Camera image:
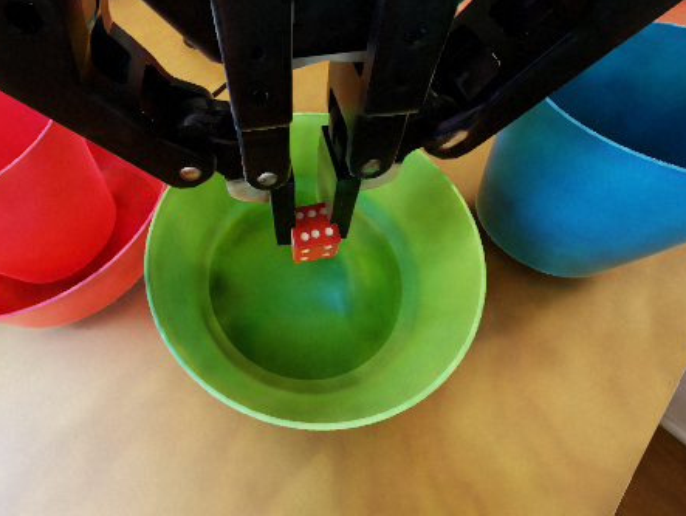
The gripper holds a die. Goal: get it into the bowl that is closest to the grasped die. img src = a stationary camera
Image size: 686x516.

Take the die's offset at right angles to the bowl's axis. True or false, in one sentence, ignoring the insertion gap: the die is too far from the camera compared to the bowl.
False, it is not too far from the camera.
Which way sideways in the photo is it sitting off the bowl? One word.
right
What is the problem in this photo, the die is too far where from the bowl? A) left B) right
B
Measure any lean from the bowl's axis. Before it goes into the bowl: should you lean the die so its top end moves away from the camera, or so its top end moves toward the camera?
away
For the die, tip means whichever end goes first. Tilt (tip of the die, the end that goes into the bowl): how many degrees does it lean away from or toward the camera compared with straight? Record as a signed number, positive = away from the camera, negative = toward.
7°
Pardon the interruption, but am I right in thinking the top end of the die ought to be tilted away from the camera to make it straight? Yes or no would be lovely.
Yes
